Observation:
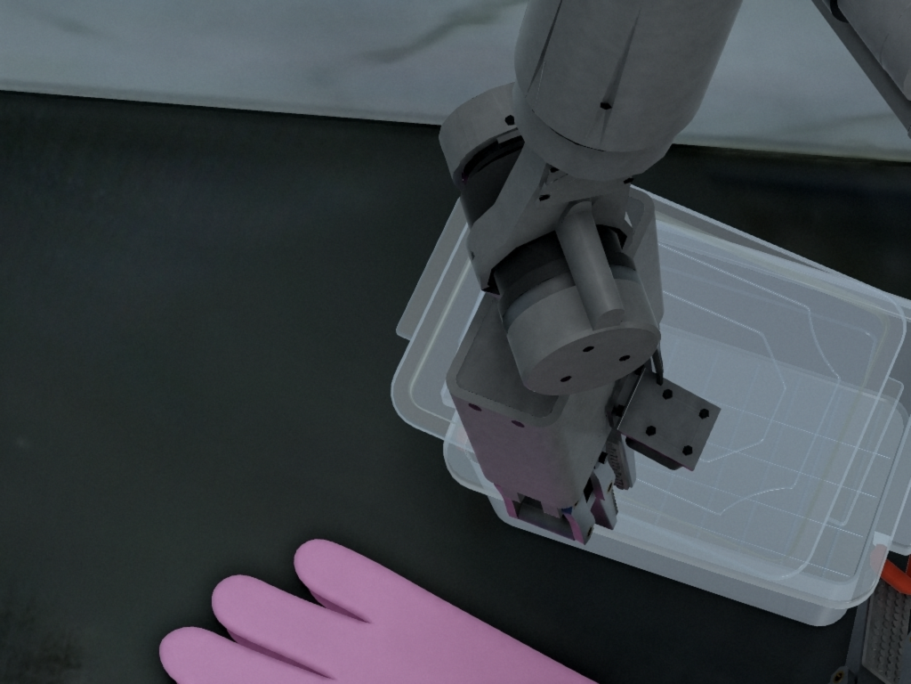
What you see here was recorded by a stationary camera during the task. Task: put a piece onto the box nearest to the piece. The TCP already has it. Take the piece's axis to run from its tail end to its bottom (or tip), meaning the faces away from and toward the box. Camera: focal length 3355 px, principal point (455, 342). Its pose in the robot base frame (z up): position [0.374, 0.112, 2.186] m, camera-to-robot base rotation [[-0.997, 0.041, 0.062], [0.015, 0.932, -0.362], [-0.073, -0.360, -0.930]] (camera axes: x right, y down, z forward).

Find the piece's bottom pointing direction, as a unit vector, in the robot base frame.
[0.10, -0.05, -0.99]

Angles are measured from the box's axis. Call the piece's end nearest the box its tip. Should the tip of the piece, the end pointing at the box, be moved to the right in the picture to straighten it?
Yes

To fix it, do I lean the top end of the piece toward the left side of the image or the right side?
Left side

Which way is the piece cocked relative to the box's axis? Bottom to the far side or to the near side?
far side

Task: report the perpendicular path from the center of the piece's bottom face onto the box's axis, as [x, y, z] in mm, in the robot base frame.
[-20.9, 10.5, 0.0]

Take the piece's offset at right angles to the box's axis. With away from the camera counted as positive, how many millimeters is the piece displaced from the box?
10.3 mm

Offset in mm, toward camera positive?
-10.3 mm

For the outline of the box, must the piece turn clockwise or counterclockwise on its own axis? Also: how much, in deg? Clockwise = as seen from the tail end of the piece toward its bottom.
counterclockwise, 3°

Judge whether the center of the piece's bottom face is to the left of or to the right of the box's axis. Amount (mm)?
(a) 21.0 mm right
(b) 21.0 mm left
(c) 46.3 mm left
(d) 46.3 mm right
b

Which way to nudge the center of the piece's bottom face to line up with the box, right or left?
right
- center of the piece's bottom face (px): (649, 360)
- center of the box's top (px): (699, 393)
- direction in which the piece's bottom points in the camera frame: [-0.03, 0.32, 0.95]
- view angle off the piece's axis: 19°
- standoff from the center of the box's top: 14.0 mm
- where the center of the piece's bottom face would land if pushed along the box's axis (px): (649, 372)
